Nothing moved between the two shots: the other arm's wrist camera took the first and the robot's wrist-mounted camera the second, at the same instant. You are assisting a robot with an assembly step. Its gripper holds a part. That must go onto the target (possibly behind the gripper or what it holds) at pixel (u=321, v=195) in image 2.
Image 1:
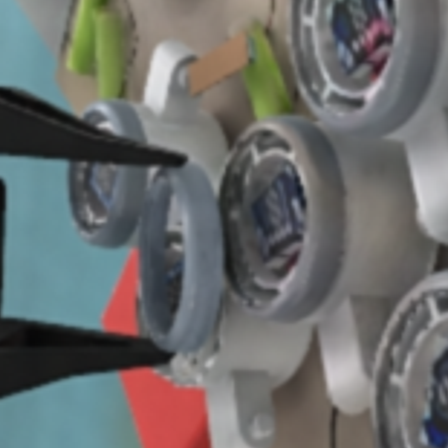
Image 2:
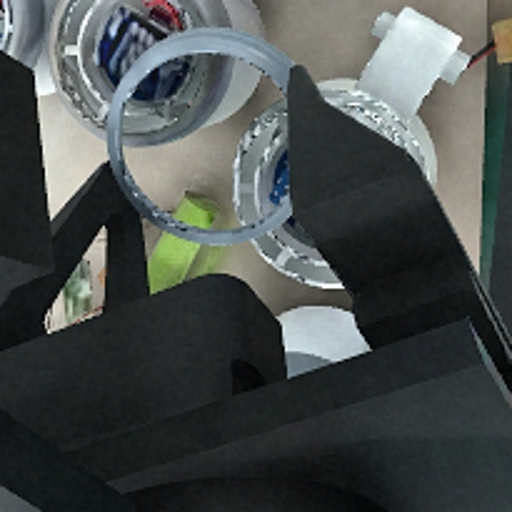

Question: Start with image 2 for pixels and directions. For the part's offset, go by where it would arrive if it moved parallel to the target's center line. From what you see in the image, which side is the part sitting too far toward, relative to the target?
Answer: The left
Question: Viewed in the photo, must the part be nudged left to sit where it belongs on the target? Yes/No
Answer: No
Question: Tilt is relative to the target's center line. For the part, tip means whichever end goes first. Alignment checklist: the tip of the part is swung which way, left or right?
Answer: left
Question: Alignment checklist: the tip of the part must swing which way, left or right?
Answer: right
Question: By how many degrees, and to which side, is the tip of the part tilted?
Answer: 9° to the left
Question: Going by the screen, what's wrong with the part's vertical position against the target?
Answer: It's high
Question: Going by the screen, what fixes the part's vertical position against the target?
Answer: Bring it lower
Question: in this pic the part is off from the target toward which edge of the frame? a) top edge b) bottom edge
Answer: a
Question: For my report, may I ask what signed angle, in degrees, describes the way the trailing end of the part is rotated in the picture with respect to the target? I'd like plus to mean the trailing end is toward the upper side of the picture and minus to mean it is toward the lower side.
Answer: -7°
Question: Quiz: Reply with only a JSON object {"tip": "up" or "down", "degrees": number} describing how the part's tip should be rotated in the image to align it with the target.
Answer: {"tip": "down", "degrees": 7}
